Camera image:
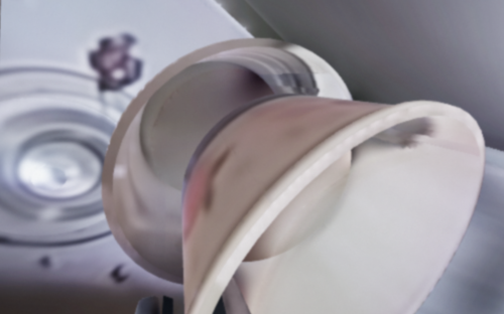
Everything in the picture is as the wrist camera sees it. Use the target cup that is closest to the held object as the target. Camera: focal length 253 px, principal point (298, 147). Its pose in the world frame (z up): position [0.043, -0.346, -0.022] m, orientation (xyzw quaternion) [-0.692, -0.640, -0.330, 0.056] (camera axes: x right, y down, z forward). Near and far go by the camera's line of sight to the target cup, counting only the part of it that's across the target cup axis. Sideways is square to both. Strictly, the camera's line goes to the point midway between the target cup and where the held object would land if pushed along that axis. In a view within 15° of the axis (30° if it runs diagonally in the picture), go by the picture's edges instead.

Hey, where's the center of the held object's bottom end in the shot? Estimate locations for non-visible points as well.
(278, 182)
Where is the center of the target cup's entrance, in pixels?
(264, 178)
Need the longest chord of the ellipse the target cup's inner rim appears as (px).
262 px
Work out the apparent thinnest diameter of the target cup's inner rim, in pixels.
211 px
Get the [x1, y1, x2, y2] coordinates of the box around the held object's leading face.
[181, 93, 346, 256]
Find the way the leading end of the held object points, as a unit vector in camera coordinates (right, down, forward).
[-0.53, -0.37, 0.76]
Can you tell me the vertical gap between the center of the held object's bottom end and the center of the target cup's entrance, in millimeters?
3 mm
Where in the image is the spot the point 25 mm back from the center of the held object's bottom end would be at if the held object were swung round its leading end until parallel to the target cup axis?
(305, 208)
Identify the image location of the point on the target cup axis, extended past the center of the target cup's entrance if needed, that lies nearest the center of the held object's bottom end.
(266, 180)
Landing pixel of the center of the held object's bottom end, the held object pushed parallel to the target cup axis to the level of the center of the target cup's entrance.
(275, 180)
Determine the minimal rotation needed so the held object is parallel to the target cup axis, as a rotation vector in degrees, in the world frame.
[0, -2, 0]
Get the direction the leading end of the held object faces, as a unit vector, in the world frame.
[-0.03, 0.00, -1.00]
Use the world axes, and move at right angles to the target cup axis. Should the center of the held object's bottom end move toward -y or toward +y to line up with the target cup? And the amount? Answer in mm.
-y, 6 mm
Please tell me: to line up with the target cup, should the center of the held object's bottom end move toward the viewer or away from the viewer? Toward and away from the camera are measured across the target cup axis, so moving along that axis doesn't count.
toward
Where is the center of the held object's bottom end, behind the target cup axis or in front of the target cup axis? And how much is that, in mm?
behind, 6 mm
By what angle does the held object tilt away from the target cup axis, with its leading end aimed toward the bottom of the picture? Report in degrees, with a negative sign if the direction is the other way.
-1
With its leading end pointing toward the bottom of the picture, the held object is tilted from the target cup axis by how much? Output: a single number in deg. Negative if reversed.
-1
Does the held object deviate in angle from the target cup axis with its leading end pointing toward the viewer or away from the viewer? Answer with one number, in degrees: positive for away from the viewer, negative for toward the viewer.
-2
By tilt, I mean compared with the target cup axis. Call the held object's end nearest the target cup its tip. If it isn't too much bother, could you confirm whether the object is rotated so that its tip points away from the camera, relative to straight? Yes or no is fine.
No
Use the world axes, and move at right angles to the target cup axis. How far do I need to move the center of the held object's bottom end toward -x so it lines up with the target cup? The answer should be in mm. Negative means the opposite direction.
3
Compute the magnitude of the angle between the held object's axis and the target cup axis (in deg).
2°
